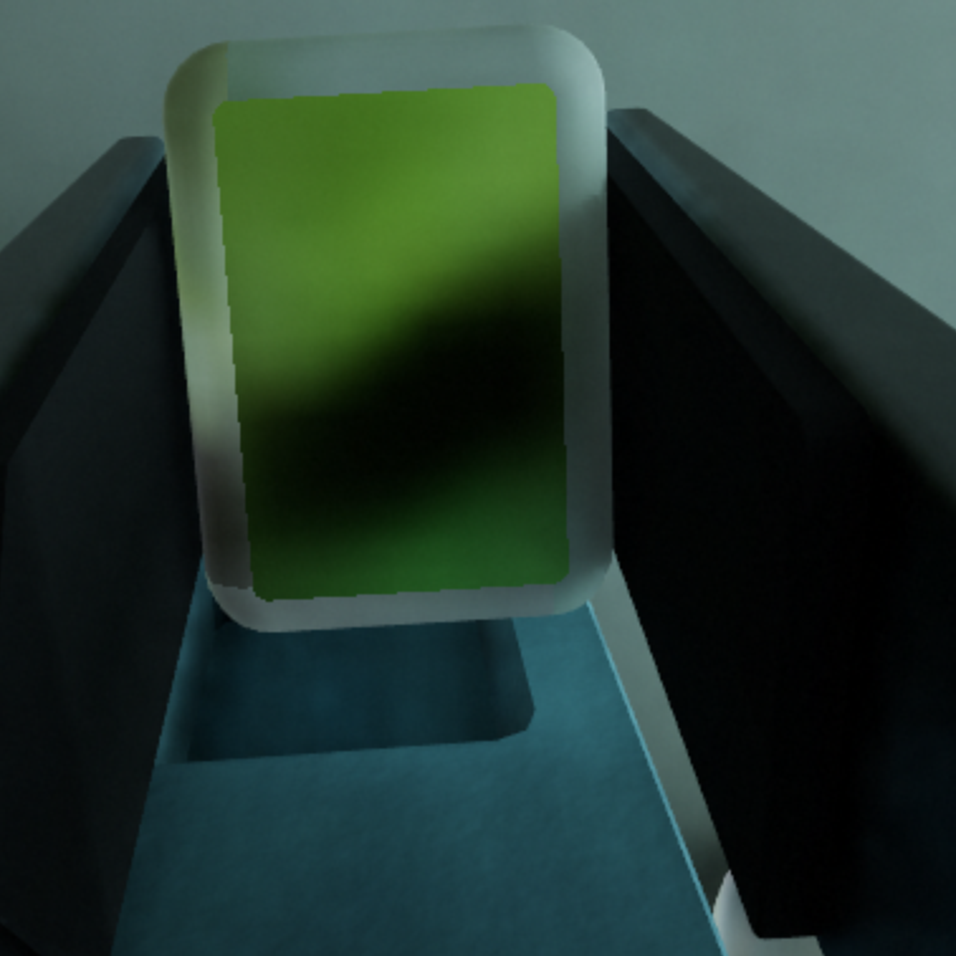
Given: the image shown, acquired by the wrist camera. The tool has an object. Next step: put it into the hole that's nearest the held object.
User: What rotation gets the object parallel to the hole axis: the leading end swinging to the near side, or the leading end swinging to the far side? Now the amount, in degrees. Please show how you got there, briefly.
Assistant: If it were straight, the object would be seen about 66° from end-on
It's seen about 67° from end-on
Its rear end leans 67 - 66 = 1° to the far side, so its leading end points to the near side
=> Far side, 1°
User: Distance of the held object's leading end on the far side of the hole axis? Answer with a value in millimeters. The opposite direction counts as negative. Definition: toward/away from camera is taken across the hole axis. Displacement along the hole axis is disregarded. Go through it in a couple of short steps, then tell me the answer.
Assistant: Leading end at (402, 478), hole at (325, 550)
Gap along the axis ≈ 9.8 mm
Pushed straight in, it lands at (408, 568)
Its miss has a component of 24.8 px to the near side
Scale that way ≈ 4.75 px/mm
Offset = 24.8 / 4.75 = 5.2 mm
=> -5.2
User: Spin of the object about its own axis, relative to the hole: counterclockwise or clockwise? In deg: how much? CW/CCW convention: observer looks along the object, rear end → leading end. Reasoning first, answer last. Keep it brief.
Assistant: Across its leading end, its midline runs from (264, 486) to (540, 469)
Matched to the hole, that would run from (263, 486) to (540, 469)
So it's rolled about 0°
=> 0°
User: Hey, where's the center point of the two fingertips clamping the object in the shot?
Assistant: (392, 289)
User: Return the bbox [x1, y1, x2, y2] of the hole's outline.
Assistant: [81, 425, 542, 770]
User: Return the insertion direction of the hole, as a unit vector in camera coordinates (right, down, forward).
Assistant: [0.06, 0.98, 0.21]
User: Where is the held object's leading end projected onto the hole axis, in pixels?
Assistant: (318, 463)
